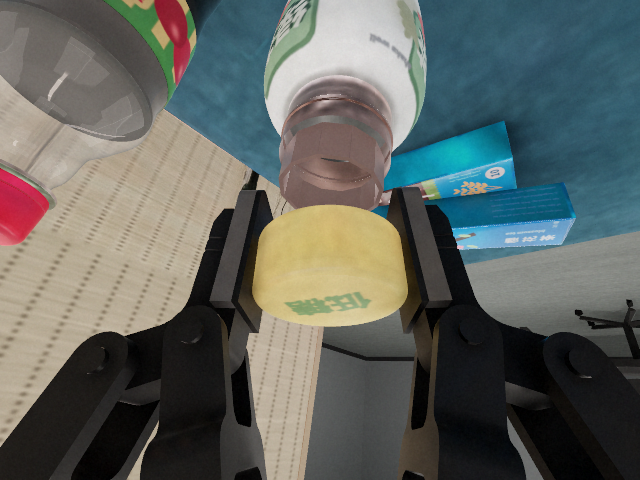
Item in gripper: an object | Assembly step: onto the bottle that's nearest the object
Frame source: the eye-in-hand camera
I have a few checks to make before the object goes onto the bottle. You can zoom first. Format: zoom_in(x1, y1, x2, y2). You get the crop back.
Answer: zoom_in(230, 100, 470, 340)
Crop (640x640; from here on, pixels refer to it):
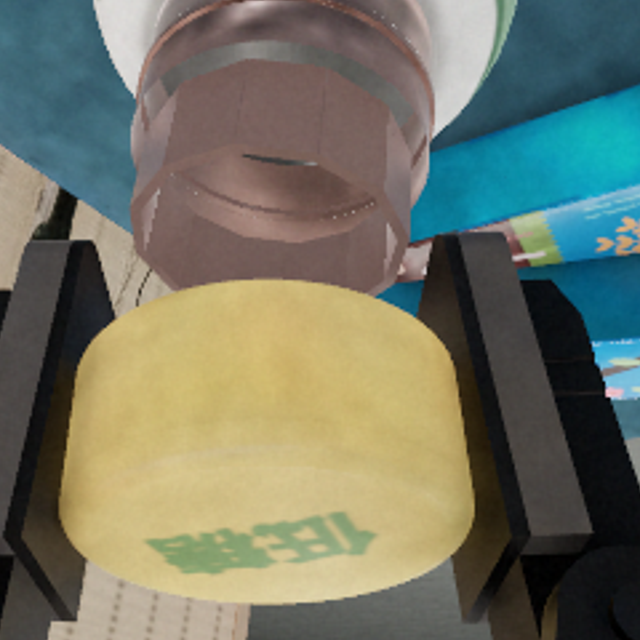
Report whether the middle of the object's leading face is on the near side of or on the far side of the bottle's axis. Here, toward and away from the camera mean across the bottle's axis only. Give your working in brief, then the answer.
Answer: Leading end at [264, 397], bottle at [266, 246]
Gap along the axis ≈ 21.9 mm
Pushed straight on, it lands at [284, 238]
Its miss has a component of 10.2 px to the near side
Scale that way ≈ 5.06 px/mm
Offset = 10.2 / 5.06 = 2.0 mm
Answer: Near side
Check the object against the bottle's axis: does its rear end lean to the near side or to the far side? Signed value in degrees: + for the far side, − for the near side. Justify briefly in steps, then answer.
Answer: If it were straight, the object would be seen about 63° from end-on
It's seen about 58° from end-on
Its rear end leans 63 - 58 = 5° to the near side, so its leading end points to the far side
Answer: -5
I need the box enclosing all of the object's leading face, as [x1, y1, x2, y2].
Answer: [76, 277, 454, 479]
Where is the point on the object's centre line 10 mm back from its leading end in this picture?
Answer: [265, 481]
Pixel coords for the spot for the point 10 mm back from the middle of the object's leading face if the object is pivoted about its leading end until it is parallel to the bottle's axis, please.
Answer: [254, 483]
